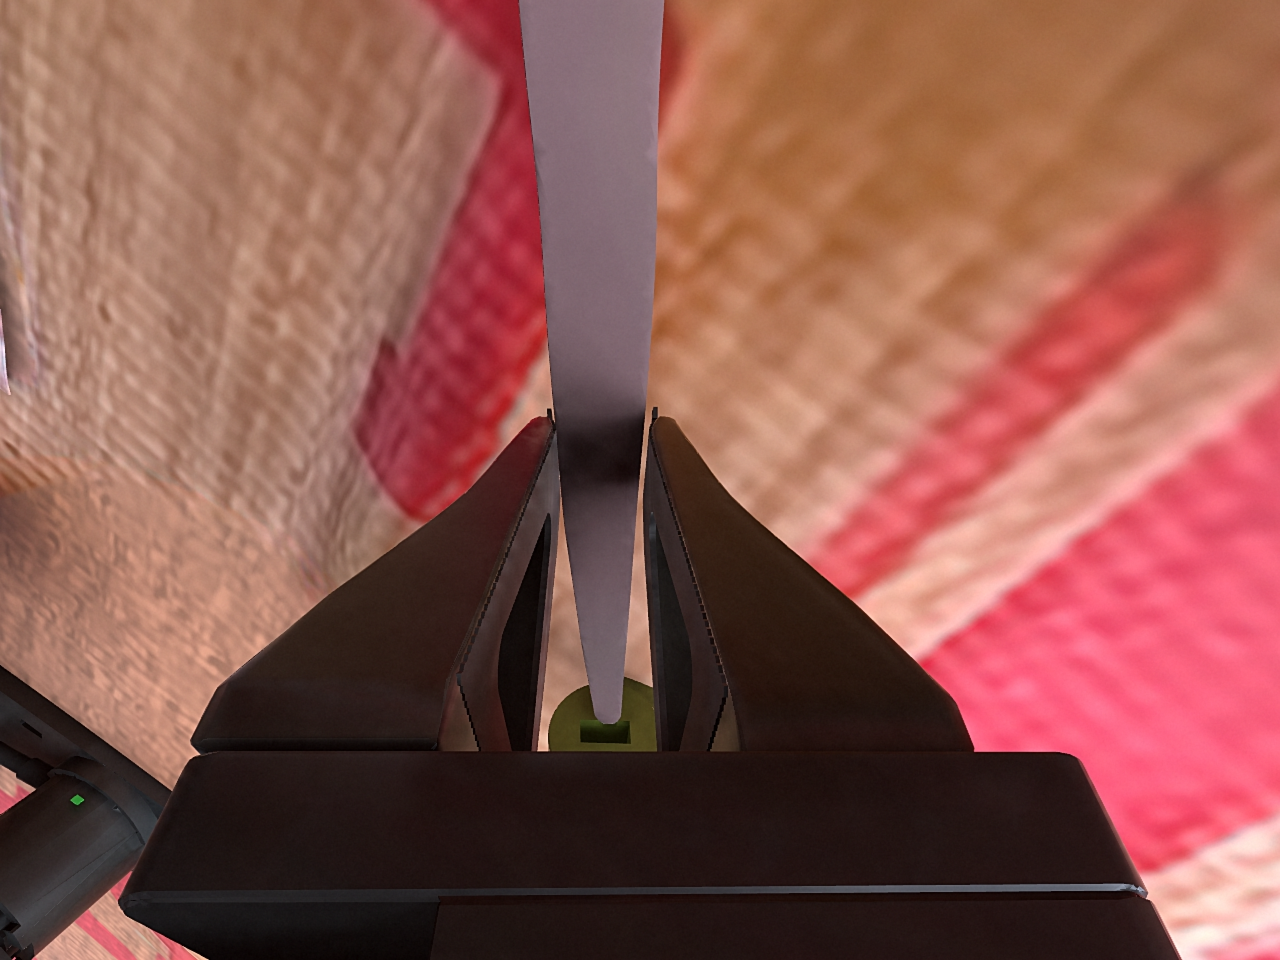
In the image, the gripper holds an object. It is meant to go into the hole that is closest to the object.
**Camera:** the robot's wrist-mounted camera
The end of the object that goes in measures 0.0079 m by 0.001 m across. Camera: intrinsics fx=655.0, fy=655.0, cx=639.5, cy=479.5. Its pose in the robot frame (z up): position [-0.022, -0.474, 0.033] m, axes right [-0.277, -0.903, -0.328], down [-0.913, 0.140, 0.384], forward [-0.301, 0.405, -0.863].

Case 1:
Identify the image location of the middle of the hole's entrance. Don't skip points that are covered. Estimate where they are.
(605, 731)
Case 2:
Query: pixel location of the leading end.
(607, 723)
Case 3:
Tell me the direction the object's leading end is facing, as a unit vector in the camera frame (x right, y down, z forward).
[-0.02, 0.84, 0.54]
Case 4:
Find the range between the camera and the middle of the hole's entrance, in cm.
17.7 cm
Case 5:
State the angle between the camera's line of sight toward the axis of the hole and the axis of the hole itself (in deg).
29°
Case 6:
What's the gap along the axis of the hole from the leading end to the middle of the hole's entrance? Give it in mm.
1 mm
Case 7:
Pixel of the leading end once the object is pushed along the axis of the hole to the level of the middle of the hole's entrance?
(607, 724)
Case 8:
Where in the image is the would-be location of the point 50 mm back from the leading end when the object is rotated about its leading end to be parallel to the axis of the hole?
(619, 595)
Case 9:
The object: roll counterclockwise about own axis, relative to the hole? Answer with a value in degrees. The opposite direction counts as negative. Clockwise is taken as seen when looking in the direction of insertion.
1
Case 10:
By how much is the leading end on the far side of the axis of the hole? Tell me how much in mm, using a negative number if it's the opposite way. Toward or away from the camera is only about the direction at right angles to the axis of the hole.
2
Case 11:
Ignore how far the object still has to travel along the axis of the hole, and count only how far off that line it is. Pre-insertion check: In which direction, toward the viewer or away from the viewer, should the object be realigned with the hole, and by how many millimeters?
Toward the viewer, 2 mm
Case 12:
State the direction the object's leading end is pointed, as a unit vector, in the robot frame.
[-0.93, 0.35, -0.13]
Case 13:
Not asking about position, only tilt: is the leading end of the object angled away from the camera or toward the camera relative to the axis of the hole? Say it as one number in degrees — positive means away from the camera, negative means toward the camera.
-8
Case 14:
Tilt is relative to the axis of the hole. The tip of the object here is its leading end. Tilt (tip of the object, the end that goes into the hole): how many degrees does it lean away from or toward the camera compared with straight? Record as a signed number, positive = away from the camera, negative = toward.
-8°
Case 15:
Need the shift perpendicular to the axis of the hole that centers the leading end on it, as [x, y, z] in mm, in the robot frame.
[-0.5, 0.1, 1.9]
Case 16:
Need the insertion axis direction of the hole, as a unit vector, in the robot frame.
[-0.87, 0.44, -0.24]
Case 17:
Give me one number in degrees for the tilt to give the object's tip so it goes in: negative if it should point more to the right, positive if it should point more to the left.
+4°
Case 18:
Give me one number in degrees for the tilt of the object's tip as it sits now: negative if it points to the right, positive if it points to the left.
-4°
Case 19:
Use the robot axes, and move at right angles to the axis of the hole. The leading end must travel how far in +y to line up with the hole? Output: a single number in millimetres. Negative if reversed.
0
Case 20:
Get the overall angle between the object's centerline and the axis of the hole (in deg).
8°
